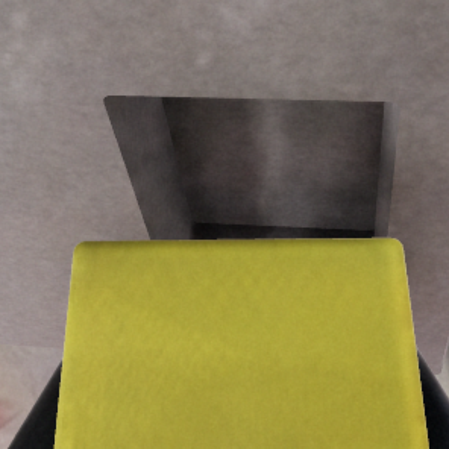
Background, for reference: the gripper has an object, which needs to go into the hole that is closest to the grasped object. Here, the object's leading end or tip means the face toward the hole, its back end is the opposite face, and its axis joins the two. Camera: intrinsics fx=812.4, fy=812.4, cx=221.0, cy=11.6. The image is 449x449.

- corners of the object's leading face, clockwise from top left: [72, 237], [404, 234], [339, 361], [139, 363]
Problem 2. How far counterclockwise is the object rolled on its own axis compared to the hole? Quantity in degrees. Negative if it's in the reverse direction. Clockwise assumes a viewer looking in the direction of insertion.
-5
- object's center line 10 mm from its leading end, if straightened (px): [230, 403]
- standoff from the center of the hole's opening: 10 mm
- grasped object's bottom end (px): [238, 314]
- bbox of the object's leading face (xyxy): [72, 234, 404, 363]
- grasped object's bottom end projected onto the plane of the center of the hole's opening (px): [245, 235]
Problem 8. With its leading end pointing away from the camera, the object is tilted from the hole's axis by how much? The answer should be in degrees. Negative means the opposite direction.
-9
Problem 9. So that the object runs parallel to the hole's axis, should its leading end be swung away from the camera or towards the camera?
away
